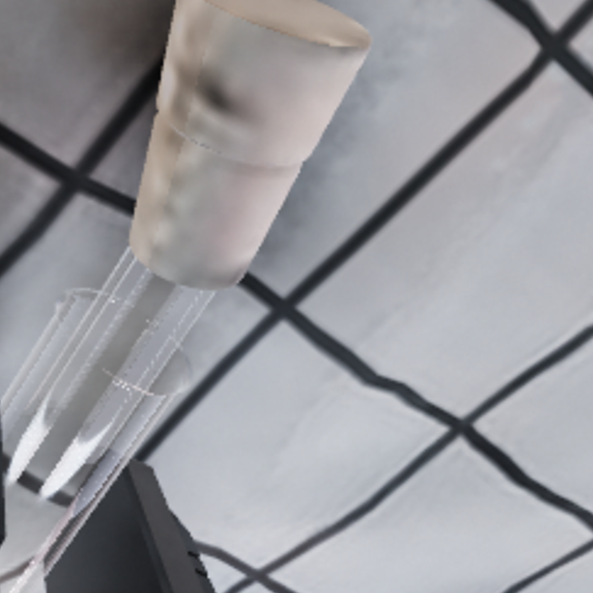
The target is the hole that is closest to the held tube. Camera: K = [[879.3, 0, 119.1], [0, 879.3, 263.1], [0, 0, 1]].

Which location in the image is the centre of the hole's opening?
[185, 256]

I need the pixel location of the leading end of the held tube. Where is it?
[175, 263]

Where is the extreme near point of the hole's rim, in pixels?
[176, 282]

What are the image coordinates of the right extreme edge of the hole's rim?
[236, 275]

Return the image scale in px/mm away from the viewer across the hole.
3.8

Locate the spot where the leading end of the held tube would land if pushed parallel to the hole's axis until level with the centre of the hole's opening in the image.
[181, 248]

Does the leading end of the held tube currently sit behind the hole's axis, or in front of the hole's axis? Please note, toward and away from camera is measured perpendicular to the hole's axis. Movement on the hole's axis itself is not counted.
Behind

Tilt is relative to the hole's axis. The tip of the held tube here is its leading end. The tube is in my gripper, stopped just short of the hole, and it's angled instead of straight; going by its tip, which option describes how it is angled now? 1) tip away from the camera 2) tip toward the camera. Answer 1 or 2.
1

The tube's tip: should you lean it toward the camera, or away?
toward

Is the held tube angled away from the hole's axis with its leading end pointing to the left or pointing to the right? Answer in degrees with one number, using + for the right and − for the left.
13

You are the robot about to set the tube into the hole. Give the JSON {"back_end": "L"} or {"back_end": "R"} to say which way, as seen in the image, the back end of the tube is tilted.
{"back_end": "L"}
